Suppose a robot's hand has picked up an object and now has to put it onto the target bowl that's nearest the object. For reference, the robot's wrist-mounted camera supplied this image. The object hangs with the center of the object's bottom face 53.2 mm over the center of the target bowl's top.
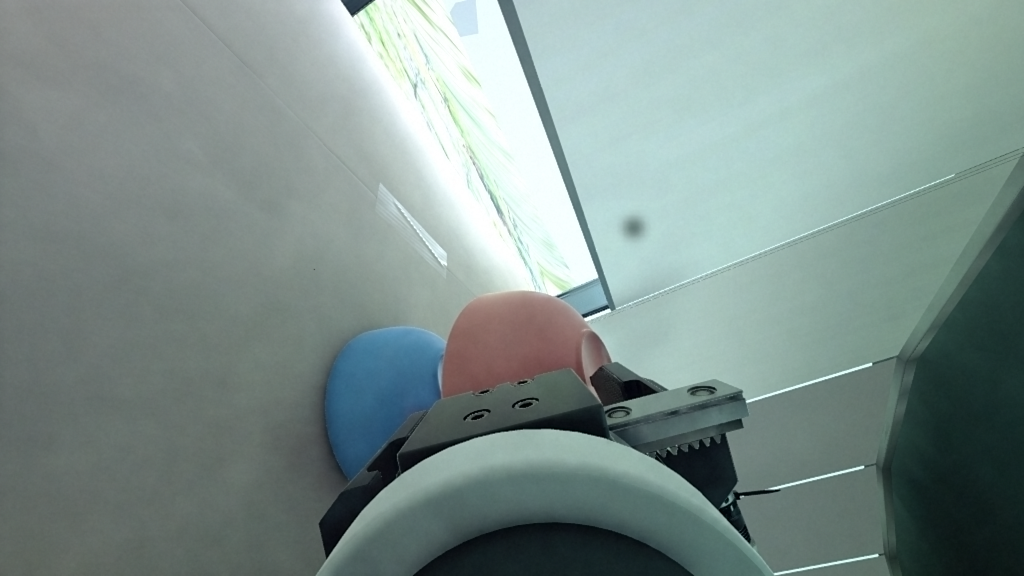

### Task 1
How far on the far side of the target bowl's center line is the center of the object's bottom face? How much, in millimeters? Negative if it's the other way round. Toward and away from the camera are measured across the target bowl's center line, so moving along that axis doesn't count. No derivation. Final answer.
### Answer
-25.1
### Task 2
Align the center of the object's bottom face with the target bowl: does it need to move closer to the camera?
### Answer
no
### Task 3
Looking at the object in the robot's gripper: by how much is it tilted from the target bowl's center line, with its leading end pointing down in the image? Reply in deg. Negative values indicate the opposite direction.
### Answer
-7
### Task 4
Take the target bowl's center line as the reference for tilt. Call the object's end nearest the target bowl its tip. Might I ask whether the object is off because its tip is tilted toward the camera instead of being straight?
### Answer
No
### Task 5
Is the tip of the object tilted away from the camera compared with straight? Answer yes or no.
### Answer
yes
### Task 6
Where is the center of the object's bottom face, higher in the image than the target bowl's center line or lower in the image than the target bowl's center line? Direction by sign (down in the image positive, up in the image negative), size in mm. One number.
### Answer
18.6
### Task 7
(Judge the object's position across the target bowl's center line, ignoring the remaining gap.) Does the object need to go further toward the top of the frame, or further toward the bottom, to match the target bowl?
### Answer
Further toward the top
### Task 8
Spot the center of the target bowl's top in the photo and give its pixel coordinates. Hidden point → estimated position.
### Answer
(456, 384)
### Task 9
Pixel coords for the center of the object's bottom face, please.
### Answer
(517, 391)
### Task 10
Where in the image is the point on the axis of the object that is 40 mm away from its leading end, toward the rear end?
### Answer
(572, 380)
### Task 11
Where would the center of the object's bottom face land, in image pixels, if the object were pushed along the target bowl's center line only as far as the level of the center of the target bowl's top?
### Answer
(447, 415)
